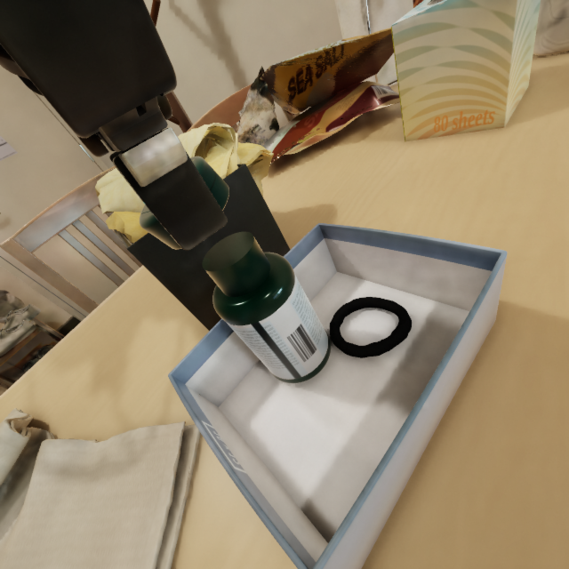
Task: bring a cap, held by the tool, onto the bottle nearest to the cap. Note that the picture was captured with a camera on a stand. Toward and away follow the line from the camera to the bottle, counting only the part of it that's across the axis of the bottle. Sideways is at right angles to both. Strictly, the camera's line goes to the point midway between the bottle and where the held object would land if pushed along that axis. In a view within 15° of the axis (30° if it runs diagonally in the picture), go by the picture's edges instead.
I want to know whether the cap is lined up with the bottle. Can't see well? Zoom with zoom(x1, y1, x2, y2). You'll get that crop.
zoom(140, 160, 290, 310)
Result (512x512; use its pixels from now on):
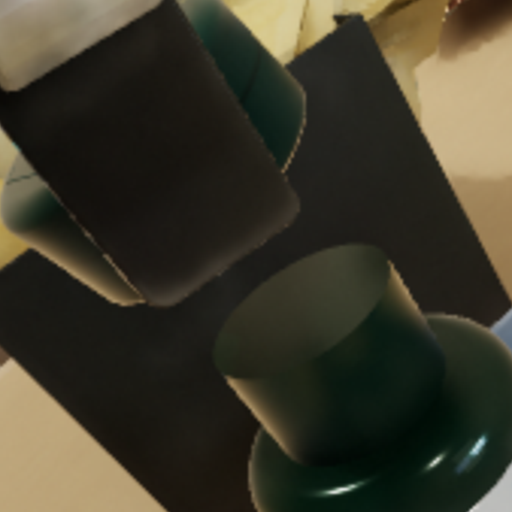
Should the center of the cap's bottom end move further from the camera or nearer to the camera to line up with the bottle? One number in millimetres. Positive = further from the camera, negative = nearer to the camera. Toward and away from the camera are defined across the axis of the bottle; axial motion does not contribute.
-1.0
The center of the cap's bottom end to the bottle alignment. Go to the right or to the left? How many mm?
1.6 mm right
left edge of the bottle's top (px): (214, 366)
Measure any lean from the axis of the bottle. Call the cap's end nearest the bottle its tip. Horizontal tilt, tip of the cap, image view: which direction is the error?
Right
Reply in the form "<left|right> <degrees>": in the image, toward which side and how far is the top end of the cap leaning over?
left 14.0
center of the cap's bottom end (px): (204, 190)
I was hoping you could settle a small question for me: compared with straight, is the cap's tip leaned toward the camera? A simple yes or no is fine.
No
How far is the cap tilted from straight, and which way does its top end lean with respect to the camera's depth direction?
1.7 degrees, top end toward the camera
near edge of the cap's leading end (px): (237, 237)
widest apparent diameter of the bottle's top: 204 px
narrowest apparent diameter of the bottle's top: 92 px
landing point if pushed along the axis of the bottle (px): (290, 311)
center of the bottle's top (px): (300, 308)
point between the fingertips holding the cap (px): (179, 222)
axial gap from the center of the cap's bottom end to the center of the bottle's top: 22.4 mm
